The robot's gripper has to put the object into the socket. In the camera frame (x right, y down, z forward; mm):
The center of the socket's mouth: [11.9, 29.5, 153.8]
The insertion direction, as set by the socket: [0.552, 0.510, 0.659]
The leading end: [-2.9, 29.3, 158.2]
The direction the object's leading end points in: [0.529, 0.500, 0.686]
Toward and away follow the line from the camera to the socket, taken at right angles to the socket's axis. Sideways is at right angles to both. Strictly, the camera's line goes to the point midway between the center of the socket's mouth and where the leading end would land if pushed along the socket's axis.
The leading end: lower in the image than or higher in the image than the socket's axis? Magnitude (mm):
7.9 mm lower
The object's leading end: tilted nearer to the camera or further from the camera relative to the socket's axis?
Further
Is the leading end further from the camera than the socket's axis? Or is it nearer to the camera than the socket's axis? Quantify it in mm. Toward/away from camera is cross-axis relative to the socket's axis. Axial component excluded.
12.2 mm further
